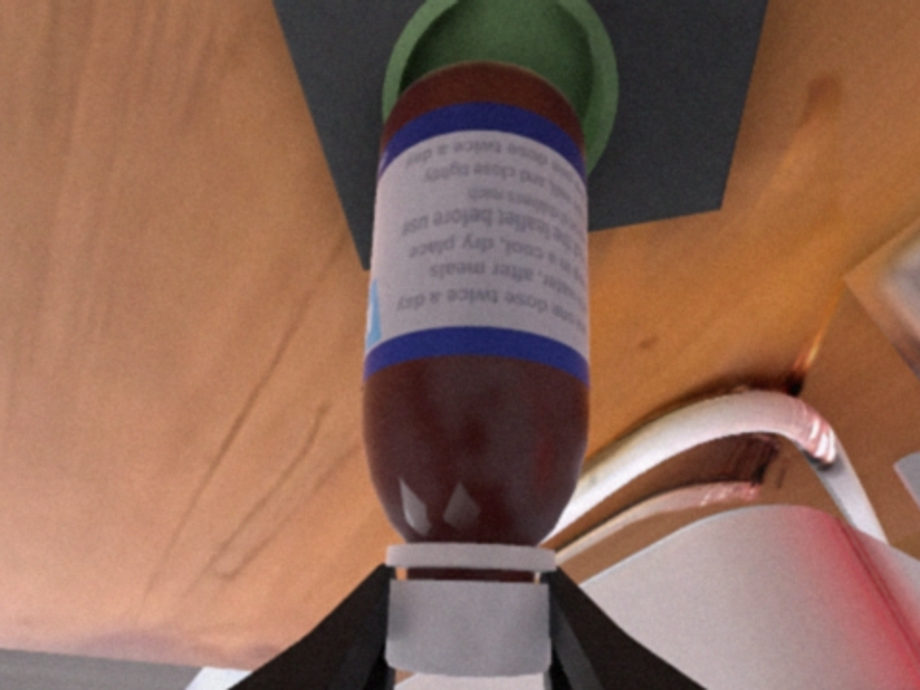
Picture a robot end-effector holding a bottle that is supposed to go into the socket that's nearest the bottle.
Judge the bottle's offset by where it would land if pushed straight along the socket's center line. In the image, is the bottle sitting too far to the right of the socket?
No
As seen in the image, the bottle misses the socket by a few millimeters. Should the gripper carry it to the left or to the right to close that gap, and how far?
To the right, 5 mm
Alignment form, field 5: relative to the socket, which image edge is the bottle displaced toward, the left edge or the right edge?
Left edge
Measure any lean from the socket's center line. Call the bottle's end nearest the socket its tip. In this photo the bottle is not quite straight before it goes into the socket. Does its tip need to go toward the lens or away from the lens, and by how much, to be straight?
Away from the lens, 22°
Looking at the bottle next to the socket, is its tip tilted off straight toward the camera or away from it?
Its tip is tilted off toward the camera.
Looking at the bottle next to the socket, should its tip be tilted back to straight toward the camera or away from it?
Its tip should be tilted back away from the camera.
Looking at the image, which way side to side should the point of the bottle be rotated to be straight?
Left
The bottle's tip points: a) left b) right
b
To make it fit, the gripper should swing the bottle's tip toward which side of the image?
Left
